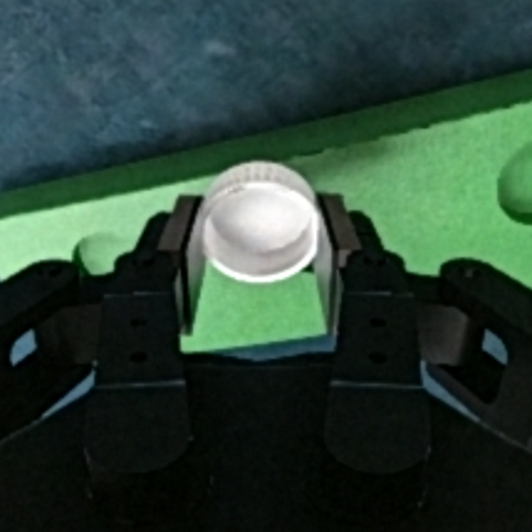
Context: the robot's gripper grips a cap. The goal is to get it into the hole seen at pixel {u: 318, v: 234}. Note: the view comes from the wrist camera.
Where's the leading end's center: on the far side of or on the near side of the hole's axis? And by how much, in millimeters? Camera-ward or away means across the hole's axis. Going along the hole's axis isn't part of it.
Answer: 21.4 mm to the near side
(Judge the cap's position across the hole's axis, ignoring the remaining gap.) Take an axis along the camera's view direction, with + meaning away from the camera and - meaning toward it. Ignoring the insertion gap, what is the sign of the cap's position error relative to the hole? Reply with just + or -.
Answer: -
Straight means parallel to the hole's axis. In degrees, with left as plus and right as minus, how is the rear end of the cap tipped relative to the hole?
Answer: -6°
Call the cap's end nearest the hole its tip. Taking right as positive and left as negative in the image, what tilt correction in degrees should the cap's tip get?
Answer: 6°
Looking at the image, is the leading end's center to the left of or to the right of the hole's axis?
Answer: left
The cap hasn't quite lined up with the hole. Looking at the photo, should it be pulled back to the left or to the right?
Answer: It should be pulled back to the right.
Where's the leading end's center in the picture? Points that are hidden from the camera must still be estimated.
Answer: (259, 207)
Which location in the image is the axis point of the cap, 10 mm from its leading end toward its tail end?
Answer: (259, 228)
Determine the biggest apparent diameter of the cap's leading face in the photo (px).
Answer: 109
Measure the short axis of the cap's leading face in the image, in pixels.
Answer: 91
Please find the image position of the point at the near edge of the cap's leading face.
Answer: (262, 159)
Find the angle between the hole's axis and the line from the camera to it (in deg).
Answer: 35
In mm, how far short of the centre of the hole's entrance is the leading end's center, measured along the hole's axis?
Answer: 20.1 mm
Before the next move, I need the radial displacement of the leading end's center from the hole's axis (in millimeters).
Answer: 28.3
